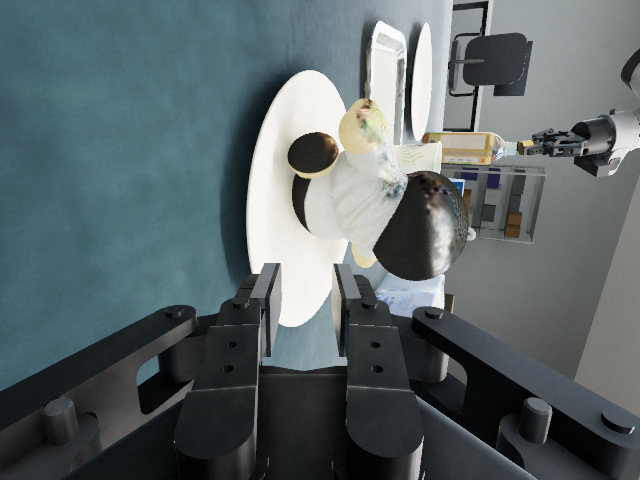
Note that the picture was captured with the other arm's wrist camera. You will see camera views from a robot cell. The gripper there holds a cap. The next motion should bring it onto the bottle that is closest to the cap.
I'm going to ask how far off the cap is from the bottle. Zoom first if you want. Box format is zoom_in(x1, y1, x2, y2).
zoom_in(460, 90, 560, 190)
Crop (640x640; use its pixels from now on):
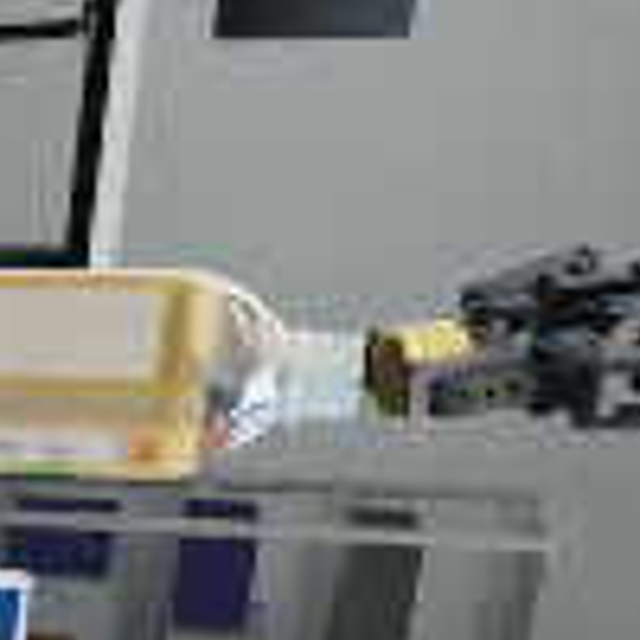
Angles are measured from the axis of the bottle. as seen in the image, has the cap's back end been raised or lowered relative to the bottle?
it's been raised.
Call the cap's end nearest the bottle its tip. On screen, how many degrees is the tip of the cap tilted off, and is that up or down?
11°, down
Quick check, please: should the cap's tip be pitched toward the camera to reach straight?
No
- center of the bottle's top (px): (359, 378)
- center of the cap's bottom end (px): (390, 375)
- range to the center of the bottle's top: 97.3 cm
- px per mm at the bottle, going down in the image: 3.0
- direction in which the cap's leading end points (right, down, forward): [-0.98, 0.14, 0.11]
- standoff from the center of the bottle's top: 10 mm
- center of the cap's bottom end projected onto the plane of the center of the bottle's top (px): (358, 374)
